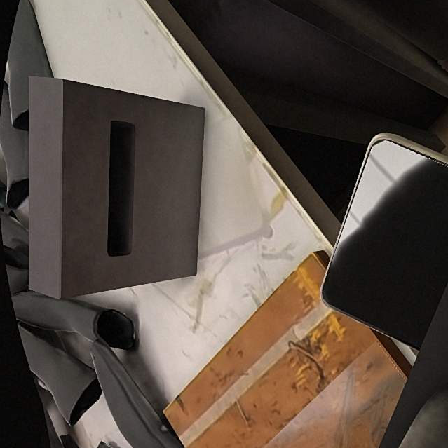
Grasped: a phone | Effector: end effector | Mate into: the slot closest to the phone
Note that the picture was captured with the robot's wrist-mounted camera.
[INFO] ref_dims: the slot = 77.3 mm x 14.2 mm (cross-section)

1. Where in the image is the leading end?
(347, 218)
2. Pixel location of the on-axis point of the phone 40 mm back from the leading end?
(437, 259)
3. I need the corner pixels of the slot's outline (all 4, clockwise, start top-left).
(110, 119), (136, 123), (131, 254), (107, 257)
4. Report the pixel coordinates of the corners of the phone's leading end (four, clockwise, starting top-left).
(369, 134), (380, 134), (328, 289), (315, 298)
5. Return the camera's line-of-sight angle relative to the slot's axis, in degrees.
34°
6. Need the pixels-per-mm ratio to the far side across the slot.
1.8
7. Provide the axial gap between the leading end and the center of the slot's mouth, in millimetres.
167.0 mm
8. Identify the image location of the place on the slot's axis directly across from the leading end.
(373, 238)
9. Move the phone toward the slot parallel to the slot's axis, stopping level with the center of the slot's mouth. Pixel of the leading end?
(80, 170)
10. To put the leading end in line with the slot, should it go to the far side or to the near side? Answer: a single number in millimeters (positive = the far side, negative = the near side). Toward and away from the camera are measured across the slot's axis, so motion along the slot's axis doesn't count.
23.1
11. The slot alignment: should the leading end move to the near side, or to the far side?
Far side
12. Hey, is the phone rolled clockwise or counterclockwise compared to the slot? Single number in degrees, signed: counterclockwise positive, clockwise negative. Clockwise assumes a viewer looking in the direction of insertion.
4
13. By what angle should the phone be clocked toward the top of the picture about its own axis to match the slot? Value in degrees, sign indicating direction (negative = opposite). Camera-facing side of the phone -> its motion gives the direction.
4
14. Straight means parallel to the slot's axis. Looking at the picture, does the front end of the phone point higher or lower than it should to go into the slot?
higher
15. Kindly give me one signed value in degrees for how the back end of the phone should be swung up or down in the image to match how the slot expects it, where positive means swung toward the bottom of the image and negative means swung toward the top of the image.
-14°
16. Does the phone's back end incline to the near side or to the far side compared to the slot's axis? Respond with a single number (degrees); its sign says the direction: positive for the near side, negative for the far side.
-13
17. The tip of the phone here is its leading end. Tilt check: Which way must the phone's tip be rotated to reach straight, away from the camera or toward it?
The tip must be rotated 13° away from the camera.
